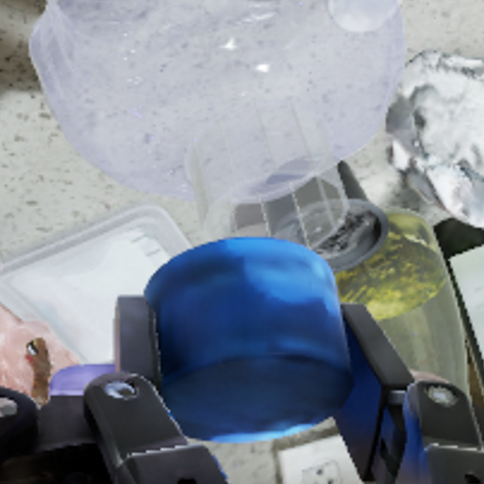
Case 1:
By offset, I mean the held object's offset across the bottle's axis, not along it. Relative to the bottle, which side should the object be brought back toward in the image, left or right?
Right

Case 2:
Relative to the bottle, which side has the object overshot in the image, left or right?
Left

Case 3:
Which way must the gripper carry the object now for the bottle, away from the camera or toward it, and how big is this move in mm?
Away from the camera, 8.3 mm.

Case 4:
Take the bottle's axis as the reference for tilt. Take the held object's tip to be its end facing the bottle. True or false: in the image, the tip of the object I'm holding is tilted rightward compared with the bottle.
True
